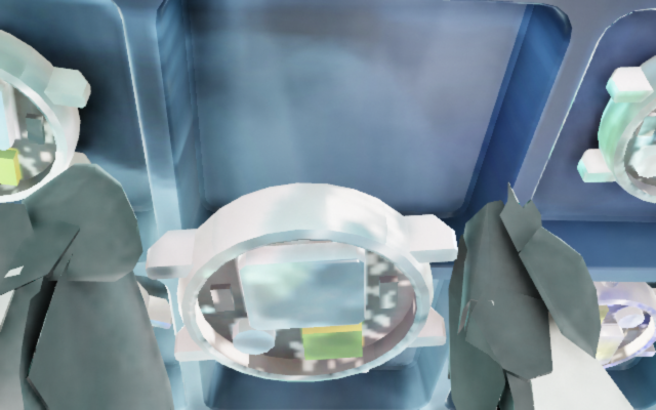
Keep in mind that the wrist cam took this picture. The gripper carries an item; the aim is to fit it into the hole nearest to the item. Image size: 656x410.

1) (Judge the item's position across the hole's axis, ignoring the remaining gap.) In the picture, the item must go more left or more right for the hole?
More right
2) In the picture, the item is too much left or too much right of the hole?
Too much left
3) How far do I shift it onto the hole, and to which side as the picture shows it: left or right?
8 mm to the right
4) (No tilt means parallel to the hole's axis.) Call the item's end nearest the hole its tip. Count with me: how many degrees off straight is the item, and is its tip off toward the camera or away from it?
4 degrees, away from the camera.
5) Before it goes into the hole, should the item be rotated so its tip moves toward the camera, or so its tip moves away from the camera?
It should be rotated so its tip moves toward the camera.
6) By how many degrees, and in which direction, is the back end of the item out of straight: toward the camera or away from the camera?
4°, toward the camera
